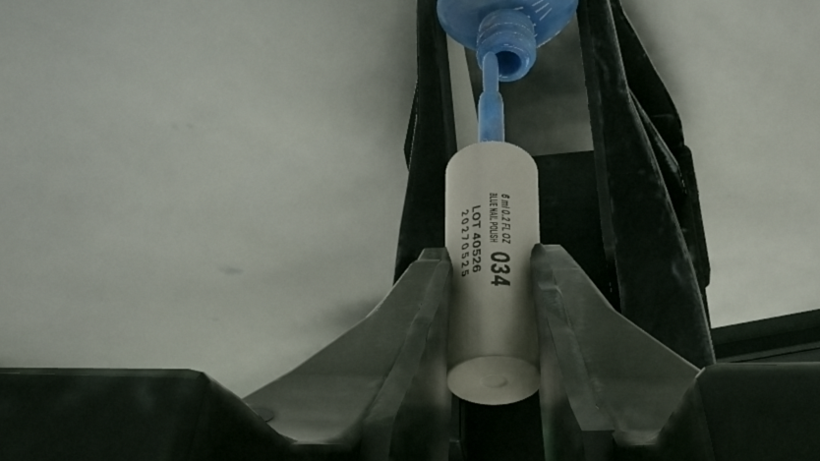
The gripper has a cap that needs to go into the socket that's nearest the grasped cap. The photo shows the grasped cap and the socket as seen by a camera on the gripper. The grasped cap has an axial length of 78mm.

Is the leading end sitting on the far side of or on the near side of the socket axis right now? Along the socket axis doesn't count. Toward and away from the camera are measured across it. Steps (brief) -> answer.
Leading end at [490, 54], socket at [505, 63]
Gap along the axis ≈ 1.1 mm
Pushed straight in, it lands at [490, 50]
Its miss has a component of 12.2 px to the near side
Scale that way ≈ 3.72 px/mm
Offset = 12.2 / 3.72 = 3.3 mm
=> Near side
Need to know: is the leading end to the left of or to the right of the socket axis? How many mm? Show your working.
Leading end at [490, 54], socket at [505, 63]
Gap along the axis ≈ 1.1 mm
Pushed straight in, it lands at [490, 50]
Its miss has a component of 15.7 px left
Scale that way ≈ 4.78 px/mm
Offset = 15.7 / 4.78 = 3.3 mm
=> Left, 3.3 mm
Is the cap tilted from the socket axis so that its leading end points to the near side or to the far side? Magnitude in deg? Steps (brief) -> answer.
If it were straight, the cap would be seen about 40° from end-on
It's seen about 38° from end-on
Its tail end leans 40 - 38 = 2° to the near side, so its leading end points to the far side
=> Far side, 2 deg
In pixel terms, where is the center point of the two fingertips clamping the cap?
[492, 240]
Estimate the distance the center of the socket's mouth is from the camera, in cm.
18.8 cm
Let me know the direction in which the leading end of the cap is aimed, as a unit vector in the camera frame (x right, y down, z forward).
[0.00, -0.77, 0.63]
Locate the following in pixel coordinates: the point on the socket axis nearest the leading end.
[505, 66]
